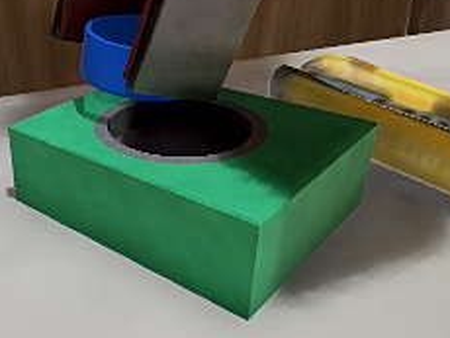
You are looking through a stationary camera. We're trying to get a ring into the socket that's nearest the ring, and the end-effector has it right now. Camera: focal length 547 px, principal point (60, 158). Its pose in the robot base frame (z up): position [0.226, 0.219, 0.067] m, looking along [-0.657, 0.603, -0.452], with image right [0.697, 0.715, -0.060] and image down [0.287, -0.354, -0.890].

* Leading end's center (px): (141, 75)
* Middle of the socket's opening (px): (178, 124)
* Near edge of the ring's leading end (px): (138, 100)
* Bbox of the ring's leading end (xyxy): [80, 54, 204, 101]
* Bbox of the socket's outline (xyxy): [107, 99, 252, 156]
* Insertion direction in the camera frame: [0.06, 0.89, 0.45]
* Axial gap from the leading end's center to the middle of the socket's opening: 8.2 mm
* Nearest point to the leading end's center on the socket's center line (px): (179, 93)
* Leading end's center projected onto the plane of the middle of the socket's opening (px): (141, 104)
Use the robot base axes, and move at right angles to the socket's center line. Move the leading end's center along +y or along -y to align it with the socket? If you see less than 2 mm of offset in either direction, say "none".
-y
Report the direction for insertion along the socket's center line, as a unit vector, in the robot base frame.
[0.00, 0.00, -1.00]
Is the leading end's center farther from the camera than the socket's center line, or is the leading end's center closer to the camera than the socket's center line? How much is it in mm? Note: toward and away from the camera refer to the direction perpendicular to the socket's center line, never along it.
13.6 mm farther
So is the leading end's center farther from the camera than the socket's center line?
Yes
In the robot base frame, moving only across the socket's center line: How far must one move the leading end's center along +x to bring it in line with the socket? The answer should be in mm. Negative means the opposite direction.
15.8
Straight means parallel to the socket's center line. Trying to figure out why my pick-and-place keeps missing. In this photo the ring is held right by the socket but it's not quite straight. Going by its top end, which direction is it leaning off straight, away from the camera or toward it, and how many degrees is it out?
Toward the camera, 2°
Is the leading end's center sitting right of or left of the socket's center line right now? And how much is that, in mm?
9.6 mm left
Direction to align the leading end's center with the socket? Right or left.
Right
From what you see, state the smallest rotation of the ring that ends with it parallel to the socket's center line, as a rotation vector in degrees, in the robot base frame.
[2, -6, 0]
